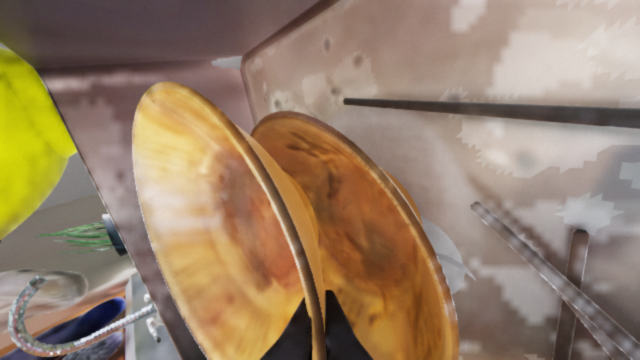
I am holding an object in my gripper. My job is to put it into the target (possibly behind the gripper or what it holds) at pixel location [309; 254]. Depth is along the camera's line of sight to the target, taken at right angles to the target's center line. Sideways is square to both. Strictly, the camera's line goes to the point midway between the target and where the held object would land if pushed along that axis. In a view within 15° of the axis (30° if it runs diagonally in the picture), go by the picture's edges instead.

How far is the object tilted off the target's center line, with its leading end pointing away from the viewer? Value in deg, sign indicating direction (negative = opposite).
13
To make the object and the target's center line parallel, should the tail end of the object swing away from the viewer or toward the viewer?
away
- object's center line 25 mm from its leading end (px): (247, 233)
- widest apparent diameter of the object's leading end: 109 px
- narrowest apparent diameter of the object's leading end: 64 px
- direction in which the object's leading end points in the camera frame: [0.63, -0.24, 0.74]
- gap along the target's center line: 0.0114 m
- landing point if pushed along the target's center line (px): (290, 212)
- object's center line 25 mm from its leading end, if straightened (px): (244, 235)
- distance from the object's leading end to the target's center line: 0.0338 m
